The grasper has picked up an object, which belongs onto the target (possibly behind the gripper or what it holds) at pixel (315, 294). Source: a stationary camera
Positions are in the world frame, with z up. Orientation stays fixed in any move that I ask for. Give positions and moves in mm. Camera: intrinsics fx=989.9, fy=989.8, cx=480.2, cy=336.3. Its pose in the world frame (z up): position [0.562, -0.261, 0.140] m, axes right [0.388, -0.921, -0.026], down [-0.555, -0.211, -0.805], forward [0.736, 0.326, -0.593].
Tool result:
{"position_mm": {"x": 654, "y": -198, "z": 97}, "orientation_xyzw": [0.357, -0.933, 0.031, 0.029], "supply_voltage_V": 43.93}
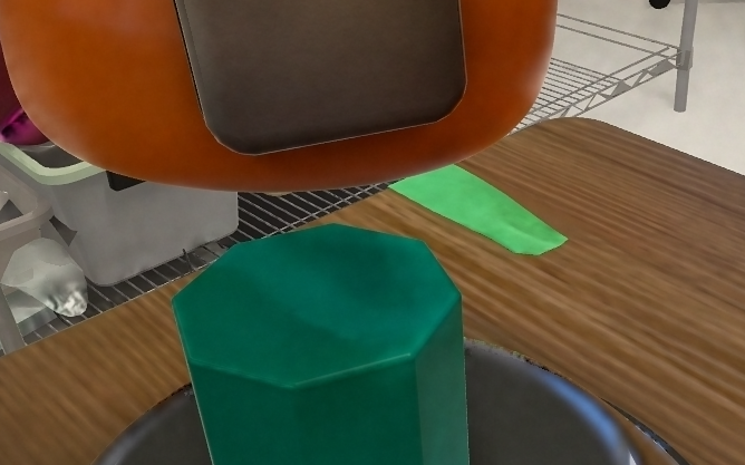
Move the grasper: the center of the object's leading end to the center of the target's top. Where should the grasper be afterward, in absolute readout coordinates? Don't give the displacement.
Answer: {"x": 657, "y": -194, "z": 69}
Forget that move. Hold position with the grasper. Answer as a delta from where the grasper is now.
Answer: {"x": 0, "y": 0, "z": 0}
